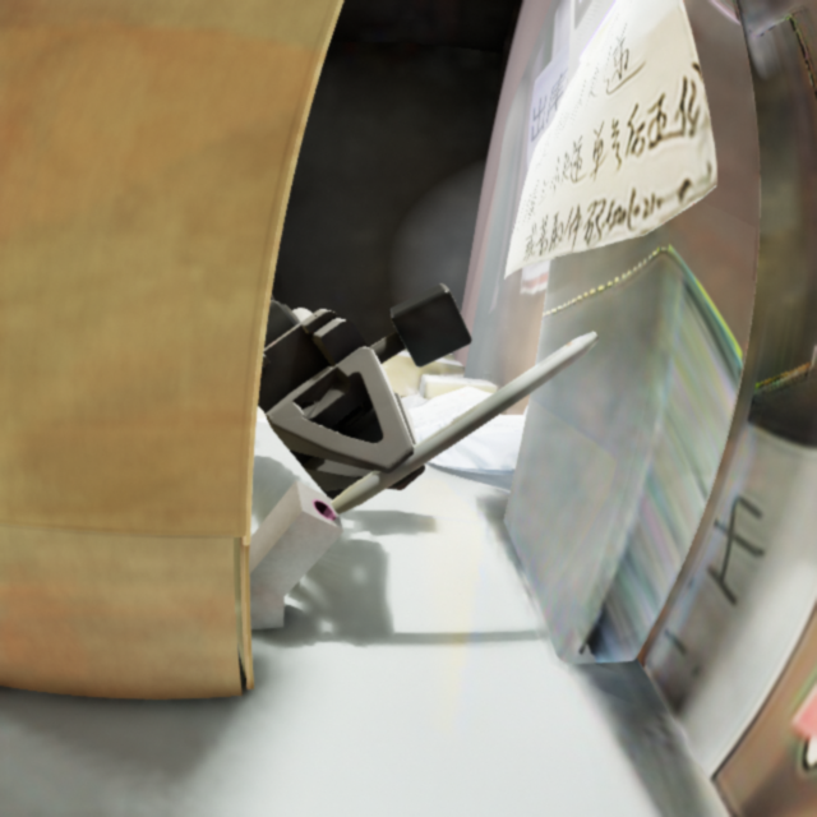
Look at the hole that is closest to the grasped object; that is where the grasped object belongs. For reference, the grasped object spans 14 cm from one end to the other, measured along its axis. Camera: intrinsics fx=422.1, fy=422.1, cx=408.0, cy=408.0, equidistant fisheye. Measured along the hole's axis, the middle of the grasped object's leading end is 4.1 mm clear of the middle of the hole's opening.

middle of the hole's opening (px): (324, 509)
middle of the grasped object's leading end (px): (335, 508)
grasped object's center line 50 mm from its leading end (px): (435, 443)
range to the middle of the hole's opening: 18.1 cm
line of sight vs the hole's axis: 65 degrees
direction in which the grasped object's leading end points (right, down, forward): [-0.84, 0.54, -0.08]
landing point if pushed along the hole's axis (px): (329, 514)
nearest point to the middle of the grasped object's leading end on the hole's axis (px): (329, 503)
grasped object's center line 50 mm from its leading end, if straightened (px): (412, 418)

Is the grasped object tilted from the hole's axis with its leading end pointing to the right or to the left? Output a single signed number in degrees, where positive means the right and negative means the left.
-17

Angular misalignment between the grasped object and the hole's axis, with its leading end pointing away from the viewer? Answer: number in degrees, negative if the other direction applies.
-11

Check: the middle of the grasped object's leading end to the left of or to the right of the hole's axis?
right

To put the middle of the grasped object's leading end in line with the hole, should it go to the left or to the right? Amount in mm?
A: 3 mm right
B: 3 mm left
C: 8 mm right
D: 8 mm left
B
